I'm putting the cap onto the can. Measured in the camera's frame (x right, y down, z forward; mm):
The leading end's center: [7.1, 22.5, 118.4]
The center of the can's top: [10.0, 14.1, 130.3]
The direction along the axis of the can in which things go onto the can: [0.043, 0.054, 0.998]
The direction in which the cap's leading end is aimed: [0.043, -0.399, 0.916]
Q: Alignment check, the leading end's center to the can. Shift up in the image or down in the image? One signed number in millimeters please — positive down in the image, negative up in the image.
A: -9
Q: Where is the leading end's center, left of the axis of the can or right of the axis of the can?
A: Left
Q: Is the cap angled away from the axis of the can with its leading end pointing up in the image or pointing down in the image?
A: Up
